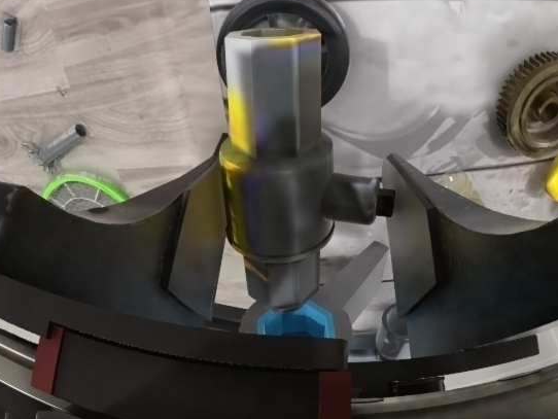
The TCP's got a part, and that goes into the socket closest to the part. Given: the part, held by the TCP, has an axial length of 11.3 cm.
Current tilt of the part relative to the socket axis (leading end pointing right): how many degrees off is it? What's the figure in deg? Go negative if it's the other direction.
1

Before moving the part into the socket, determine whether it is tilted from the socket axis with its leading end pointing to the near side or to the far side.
Near side

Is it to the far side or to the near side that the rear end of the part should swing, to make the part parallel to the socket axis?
Near side

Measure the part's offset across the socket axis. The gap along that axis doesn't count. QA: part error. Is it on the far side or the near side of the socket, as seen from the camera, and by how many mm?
Far side, 3.2 mm

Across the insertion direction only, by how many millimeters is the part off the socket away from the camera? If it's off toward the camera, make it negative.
+3.2 mm
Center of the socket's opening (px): (295, 330)
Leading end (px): (284, 295)
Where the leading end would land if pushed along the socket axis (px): (285, 325)
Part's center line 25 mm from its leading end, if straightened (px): (283, 260)
